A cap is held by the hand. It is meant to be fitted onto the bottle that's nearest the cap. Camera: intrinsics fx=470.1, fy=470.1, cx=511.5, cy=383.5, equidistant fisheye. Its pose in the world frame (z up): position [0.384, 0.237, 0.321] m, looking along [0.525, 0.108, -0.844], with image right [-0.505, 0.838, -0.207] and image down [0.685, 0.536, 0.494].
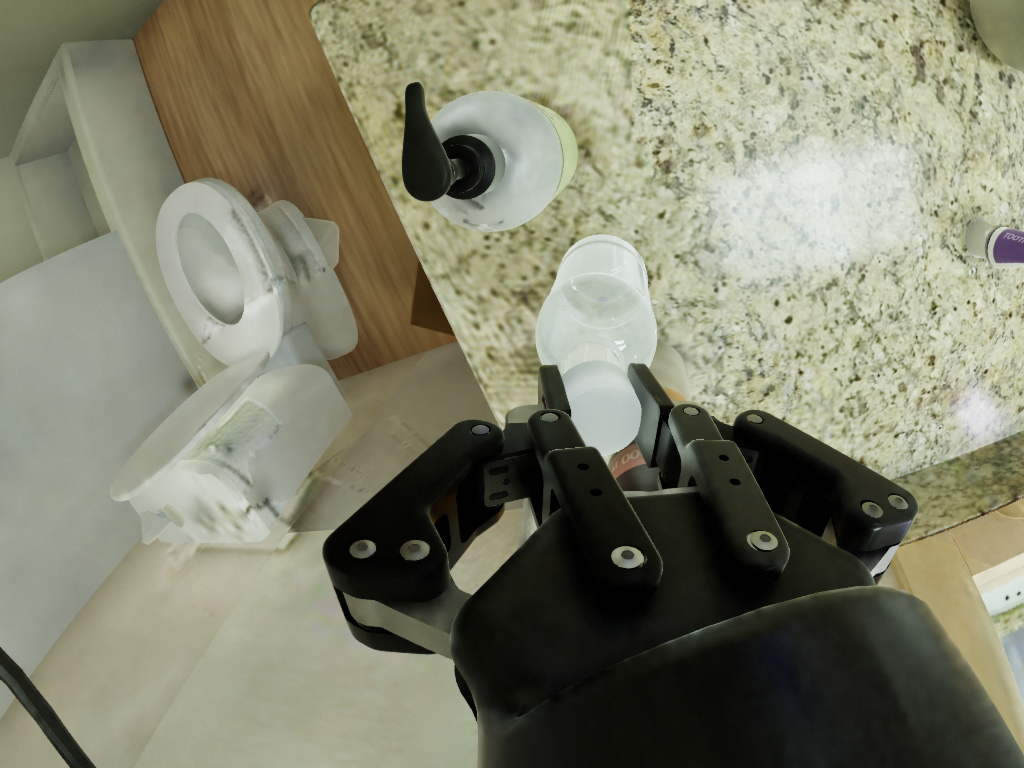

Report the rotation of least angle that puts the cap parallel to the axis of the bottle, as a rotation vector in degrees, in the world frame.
[11, 8, 0]

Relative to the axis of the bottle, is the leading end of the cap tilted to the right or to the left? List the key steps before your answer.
Leading end at (592, 395)
10 mm back along its center line: (597, 410)
If it were straight, that would be at (590, 410)
The difference has a component of 6.9 px to the right
At about 2.9 px/mm, that's 6.9 / 2.9 = 2.4 mm
Its tail end leans asin(2.4 / 10) = 14° that way, so its leading end points to the left
Answer: left

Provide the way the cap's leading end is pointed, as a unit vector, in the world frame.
[0.14, -0.19, -0.97]

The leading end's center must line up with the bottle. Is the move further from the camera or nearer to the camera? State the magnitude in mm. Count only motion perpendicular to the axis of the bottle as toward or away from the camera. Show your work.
Leading end at (592, 395), bottle at (590, 386)
Gap along the axis ≈ 16.8 mm
Pushed straight on, it lands at (595, 373)
Its miss has a component of 13.1 px nearer to the camera
Scale that way ≈ 2.2 px/mm
Offset = 13.1 / 2.2 = 6.0 mm
Answer: further, 6.0 mm

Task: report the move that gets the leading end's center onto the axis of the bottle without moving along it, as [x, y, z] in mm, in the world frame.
[5.8, 1.8, 0.0]

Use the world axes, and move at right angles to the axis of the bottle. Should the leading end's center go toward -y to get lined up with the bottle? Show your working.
Move to the right ≈ -1.4 mm, along [-0.50, 0.87, 0.00]
Move further from the camera ≈ 5.9 mm, along [0.87, 0.50, 0.00]
y: -1.4 × 0.87 + 5.9 × 0.5 = 1.7 mm
Answer: no

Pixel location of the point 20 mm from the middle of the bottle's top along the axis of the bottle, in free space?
(586, 413)

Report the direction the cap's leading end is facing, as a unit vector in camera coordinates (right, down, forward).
[-0.03, -0.48, 0.88]

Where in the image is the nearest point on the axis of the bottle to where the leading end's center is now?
(587, 409)
